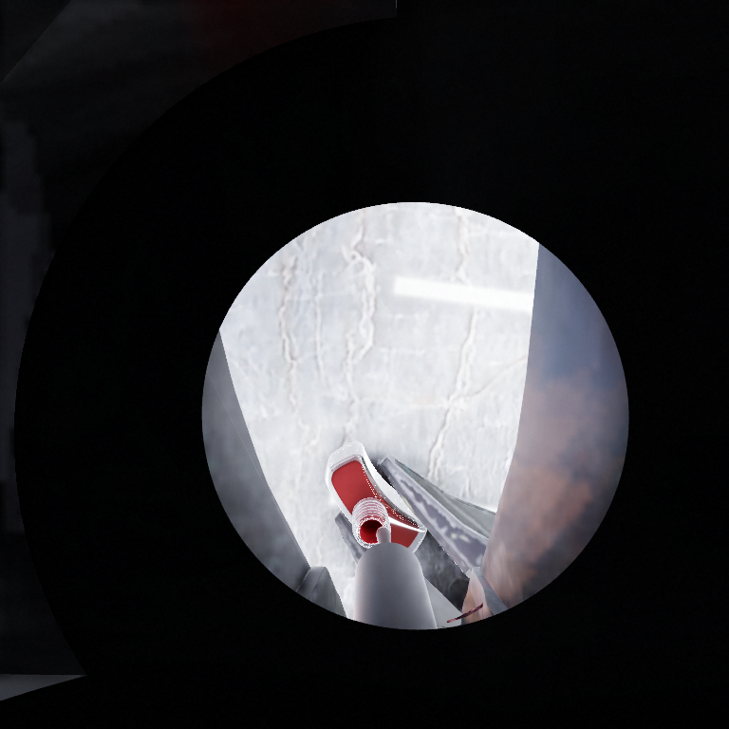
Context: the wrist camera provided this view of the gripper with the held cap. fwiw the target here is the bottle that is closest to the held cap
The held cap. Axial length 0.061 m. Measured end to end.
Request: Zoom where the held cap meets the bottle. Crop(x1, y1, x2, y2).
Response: crop(320, 470, 460, 610)
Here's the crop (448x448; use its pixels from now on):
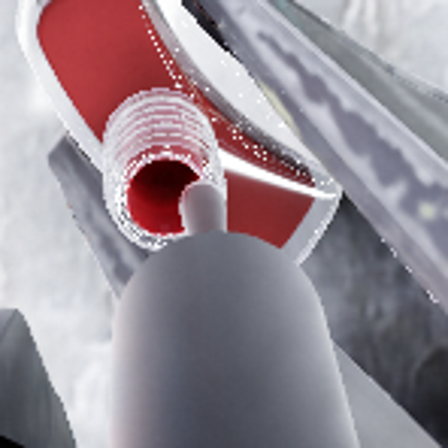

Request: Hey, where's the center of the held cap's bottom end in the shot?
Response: [201, 199]

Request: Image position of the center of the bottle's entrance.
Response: [165, 197]

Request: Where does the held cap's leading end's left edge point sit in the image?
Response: [179, 200]

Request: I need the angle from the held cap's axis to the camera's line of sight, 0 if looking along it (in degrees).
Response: 21 degrees

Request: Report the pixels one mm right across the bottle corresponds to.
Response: 10.4

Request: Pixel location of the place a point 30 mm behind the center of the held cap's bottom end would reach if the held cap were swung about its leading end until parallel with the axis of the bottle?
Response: [219, 384]

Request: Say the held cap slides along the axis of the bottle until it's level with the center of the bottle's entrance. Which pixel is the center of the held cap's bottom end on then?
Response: [196, 144]

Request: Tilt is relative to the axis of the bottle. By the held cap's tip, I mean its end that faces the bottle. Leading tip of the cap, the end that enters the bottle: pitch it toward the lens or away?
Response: Toward the lens

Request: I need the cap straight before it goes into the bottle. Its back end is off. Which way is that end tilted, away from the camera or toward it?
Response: Toward the camera.

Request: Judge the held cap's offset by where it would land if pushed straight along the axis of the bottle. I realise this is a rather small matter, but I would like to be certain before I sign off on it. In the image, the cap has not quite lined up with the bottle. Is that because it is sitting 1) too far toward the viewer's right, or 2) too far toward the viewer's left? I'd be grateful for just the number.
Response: 1

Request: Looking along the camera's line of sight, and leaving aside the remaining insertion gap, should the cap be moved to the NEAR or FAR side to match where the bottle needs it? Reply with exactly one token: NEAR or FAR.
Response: FAR

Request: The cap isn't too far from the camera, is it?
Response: No, it isn't.
